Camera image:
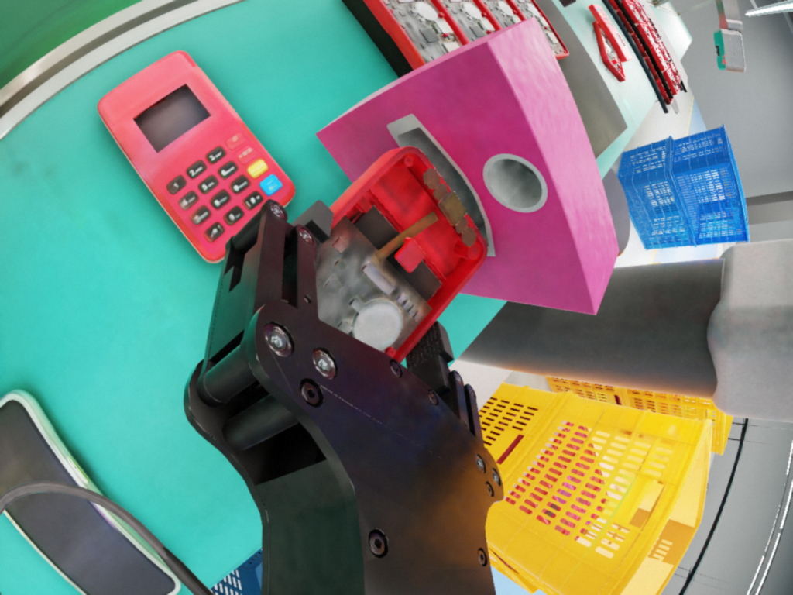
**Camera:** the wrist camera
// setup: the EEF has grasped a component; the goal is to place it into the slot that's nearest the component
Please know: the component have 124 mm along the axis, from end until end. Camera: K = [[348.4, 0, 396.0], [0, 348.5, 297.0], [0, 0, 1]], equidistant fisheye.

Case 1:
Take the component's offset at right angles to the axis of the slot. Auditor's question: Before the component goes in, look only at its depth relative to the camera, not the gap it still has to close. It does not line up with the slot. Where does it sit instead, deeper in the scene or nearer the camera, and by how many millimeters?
Nearer the camera, 4 mm
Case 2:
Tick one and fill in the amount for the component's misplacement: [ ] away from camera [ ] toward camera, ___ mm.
Toward camera, 4 mm
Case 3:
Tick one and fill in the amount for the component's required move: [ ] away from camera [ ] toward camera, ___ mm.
Away from camera, 4 mm
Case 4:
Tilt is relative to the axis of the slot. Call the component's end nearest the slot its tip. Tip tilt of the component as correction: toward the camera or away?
As correction, the tip should be tilted 13.2° away from the camera.
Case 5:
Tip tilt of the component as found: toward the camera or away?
As found, the tip is tilted 13.2° toward the camera.
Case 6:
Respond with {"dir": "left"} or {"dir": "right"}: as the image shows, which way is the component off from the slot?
{"dir": "right"}
